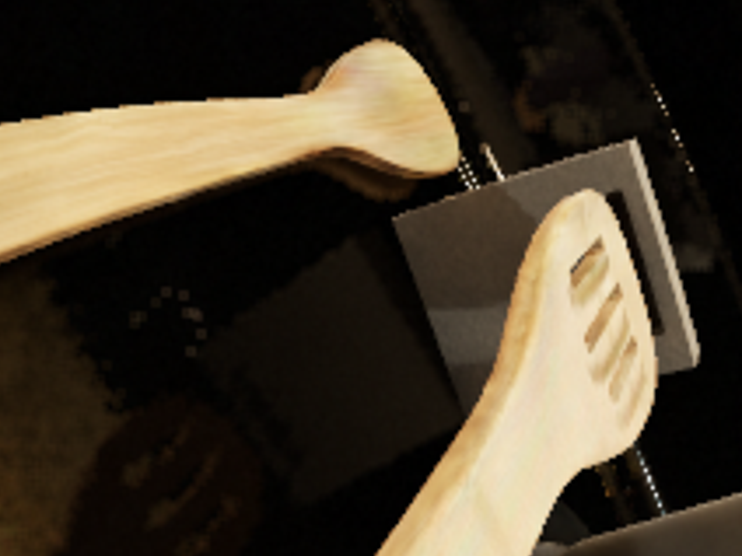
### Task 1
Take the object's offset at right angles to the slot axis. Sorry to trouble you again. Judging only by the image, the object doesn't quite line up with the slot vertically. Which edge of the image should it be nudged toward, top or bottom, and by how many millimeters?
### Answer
Bottom, 2.4 mm

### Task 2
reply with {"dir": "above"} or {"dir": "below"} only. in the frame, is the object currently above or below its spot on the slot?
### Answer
{"dir": "above"}

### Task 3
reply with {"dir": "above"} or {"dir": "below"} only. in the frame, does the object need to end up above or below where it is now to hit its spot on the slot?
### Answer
{"dir": "below"}

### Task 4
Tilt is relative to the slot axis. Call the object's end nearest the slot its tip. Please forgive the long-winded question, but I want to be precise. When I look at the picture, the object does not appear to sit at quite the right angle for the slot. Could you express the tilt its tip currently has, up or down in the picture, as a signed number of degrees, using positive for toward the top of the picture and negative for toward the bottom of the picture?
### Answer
+4°

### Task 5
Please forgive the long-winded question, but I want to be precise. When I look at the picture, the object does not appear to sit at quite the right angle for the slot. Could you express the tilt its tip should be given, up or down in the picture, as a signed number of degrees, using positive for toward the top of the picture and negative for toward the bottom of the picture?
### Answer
-4°

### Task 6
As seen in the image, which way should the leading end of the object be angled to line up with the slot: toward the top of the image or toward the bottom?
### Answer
bottom
